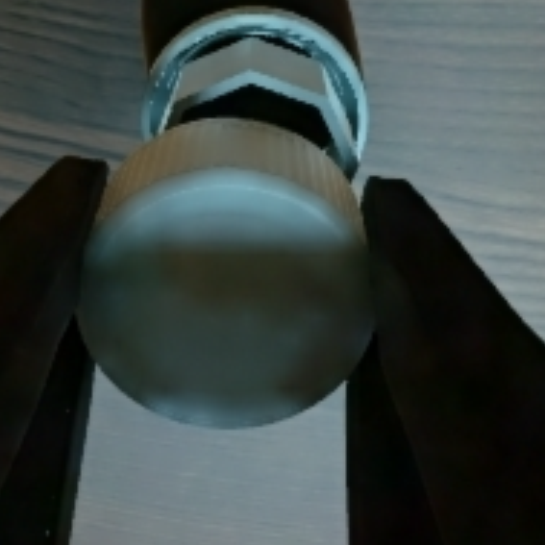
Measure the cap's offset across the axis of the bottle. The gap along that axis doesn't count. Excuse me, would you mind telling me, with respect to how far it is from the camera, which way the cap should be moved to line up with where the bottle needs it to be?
Nearer the camera

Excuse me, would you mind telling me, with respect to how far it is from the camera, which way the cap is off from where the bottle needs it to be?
Too far from the camera

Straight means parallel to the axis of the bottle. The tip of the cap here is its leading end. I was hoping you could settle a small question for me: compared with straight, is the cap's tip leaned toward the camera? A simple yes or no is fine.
No

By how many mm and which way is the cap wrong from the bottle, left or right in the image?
2.4 mm left

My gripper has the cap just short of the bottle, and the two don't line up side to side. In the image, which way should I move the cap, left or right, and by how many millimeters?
Right, 2.4 mm

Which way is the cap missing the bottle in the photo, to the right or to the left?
It's missing it to the left.
